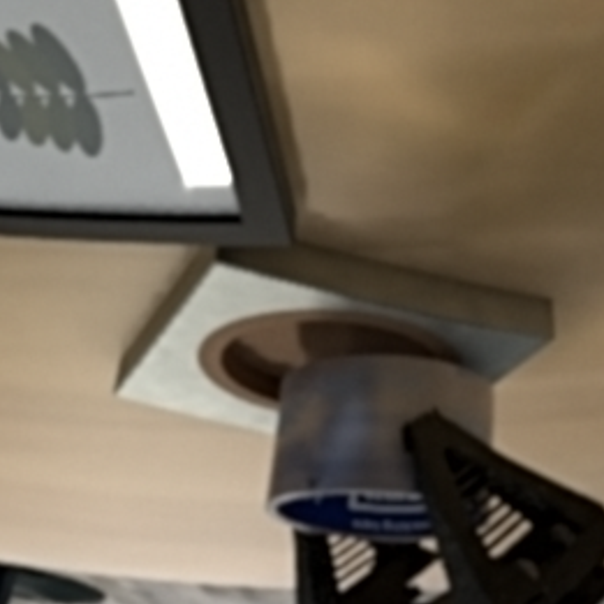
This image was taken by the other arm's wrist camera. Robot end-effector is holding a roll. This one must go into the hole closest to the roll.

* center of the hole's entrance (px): (329,369)
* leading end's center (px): (388,393)
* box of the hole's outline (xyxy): [219, 320, 440, 411]
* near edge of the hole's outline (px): (329,320)
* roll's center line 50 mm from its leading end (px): (378,511)
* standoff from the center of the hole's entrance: 4.5 mm
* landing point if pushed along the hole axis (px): (388,383)
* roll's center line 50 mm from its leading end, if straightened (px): (383,508)
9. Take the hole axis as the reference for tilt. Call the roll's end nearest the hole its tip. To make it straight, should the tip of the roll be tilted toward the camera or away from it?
The tip should be tilted 4° away from the camera.
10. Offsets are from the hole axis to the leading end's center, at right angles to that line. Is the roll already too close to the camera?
No
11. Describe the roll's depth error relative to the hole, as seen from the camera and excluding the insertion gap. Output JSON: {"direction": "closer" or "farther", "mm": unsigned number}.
{"direction": "farther", "mm": 12.0}
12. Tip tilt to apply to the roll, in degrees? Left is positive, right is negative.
+2°
